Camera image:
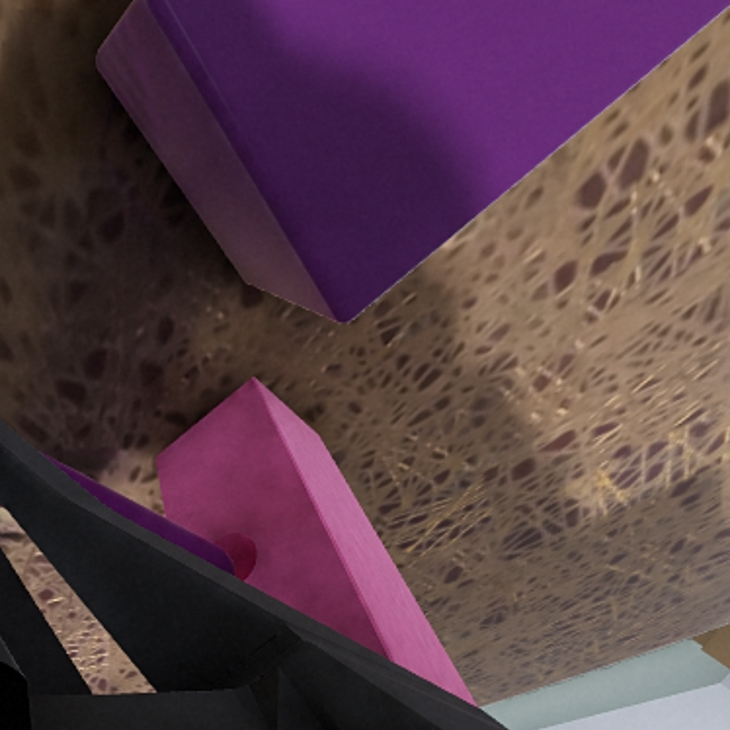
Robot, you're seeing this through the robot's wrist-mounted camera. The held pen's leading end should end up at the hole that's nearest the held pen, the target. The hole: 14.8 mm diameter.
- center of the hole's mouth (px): (229, 560)
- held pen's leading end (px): (216, 575)
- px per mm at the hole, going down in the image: 4.2
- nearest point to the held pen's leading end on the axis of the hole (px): (224, 557)
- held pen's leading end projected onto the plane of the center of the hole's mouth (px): (220, 578)

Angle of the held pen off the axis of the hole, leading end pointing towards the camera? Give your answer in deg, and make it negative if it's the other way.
4

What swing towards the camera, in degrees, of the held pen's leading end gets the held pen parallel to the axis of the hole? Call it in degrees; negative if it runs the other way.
-4
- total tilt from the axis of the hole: 5°
